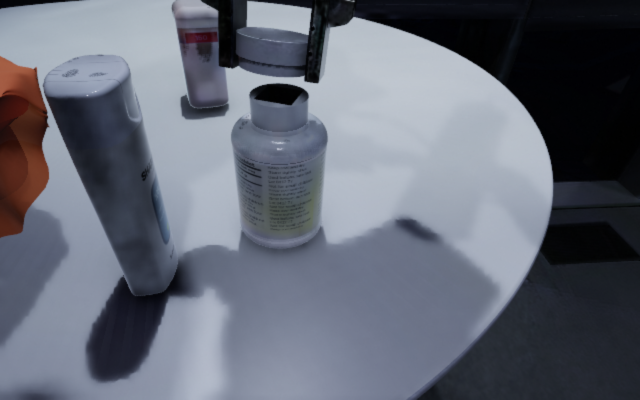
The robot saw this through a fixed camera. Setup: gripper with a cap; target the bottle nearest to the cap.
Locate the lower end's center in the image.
(274, 68)
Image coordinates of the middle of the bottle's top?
(279, 94)
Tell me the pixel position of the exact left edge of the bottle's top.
(249, 94)
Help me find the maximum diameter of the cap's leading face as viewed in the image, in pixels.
70 px
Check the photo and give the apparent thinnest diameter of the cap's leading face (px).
16 px
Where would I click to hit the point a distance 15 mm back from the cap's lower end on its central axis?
(276, 37)
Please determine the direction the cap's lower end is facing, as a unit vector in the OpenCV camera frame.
[-0.13, 0.85, 0.52]
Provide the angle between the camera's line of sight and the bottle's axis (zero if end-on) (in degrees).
67°
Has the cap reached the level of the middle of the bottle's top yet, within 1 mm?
no
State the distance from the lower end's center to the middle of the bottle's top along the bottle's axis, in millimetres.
13.8 mm
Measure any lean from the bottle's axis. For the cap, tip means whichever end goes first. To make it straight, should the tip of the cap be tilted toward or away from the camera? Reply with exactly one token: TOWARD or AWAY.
AWAY
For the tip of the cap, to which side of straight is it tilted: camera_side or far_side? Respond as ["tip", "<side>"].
["tip", "camera_side"]
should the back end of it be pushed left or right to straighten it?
left
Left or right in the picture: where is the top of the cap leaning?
Right
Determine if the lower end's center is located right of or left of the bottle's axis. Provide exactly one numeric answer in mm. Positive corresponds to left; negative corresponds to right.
2.3
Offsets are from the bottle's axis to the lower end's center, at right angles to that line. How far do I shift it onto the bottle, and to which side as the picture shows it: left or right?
2.3 mm to the right
